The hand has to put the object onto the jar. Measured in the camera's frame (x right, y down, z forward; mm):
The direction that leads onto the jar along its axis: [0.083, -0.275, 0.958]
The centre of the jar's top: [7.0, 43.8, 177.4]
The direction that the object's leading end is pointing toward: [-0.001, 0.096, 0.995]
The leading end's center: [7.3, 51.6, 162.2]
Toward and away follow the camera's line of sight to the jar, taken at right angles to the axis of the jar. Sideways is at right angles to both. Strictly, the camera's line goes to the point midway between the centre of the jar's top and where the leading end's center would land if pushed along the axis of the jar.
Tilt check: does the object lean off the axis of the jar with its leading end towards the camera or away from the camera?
away
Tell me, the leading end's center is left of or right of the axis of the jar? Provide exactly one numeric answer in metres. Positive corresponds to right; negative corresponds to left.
0.0019
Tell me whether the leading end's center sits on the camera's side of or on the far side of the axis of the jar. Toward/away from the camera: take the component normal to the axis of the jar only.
far side
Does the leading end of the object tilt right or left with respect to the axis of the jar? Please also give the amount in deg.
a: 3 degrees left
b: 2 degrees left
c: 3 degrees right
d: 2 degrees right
a
